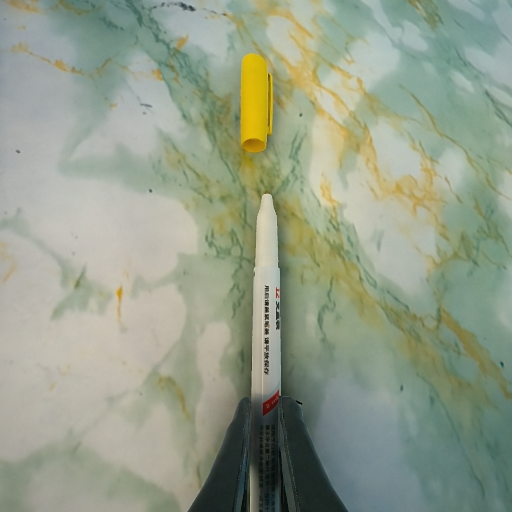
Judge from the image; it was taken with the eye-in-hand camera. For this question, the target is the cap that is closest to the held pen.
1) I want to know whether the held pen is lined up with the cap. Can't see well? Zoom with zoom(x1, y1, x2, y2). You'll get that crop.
zoom(200, 110, 350, 260)
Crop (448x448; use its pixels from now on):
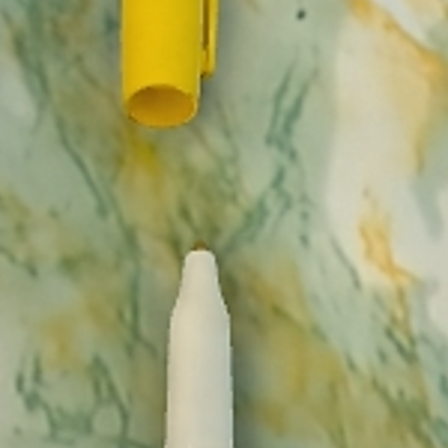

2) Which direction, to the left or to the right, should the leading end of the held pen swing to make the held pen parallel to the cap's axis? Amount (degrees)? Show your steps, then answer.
Leading end at (200, 240)
20 mm back along its center line: (199, 378)
If it were straight, that would be at (199, 379)
The difference has a component of 0.5 px to the left
At about 7.5 px/mm, that's 0.5 / 7.5 = 0.1 mm
Its tail end leans asin(0.1 / 20) = 0° that way
Answer: 0°

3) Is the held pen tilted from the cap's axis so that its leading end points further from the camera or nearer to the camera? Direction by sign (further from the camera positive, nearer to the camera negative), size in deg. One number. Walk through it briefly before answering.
Leading end at (200, 240)
20 mm back along its center line: (199, 378)
If it were straight, that would be at (199, 379)
The difference has a component of 0.3 px nearer to the camera
At about 2.1 px/mm, that's 0.3 / 2.1 = 0.1 mm
Its tail end leans asin(0.1 / 20) = 0° that way
Answer: 0

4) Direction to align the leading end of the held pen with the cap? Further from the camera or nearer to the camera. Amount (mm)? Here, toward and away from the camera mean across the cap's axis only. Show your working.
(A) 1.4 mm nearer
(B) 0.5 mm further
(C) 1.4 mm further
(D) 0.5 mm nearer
Leading end at (200, 240), cap at (160, 107)
Gap along the axis ≈ 19.7 mm
Pushed straight in, it lands at (200, 113)
Its miss has a component of 6.2 px further from the camera
Scale that way ≈ 4.3 px/mm
Offset = 6.2 / 4.3 = 1.4 mm
Answer: A

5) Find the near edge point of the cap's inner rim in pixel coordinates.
(159, 86)

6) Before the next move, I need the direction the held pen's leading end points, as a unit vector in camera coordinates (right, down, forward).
[0.01, -0.98, 0.21]
